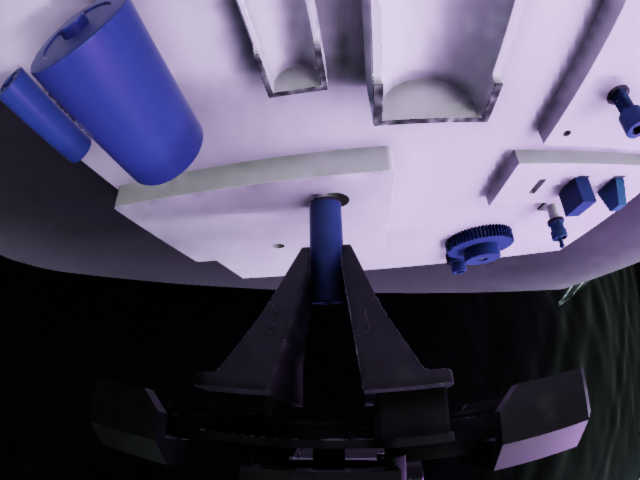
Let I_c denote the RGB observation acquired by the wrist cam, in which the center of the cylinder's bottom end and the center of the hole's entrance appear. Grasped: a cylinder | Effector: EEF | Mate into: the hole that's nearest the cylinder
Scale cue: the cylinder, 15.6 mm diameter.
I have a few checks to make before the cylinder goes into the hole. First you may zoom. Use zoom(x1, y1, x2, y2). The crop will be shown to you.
zoom(240, 160, 400, 320)
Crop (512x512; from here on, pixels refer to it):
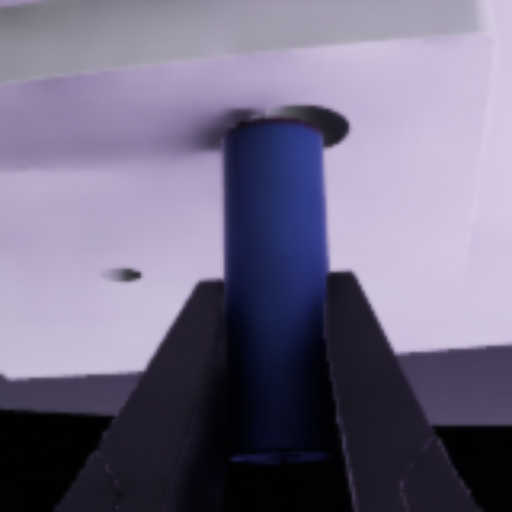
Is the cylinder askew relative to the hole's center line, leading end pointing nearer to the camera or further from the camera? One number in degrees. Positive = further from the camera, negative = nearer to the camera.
-3.7
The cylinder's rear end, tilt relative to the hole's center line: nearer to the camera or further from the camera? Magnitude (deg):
further, 3.7 deg
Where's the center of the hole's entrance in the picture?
(295, 131)
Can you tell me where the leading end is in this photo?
(272, 136)
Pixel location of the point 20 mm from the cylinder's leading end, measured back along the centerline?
(276, 260)
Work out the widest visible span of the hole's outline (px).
106 px
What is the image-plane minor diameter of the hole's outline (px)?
49 px
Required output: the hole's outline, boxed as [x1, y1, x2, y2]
[242, 105, 348, 155]
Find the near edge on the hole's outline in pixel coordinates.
(294, 105)
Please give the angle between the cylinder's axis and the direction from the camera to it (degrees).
66.5 deg
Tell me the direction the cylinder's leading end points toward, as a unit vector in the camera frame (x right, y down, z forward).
[-0.03, -0.96, 0.29]
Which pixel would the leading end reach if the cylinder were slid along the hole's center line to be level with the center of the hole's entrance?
(271, 125)
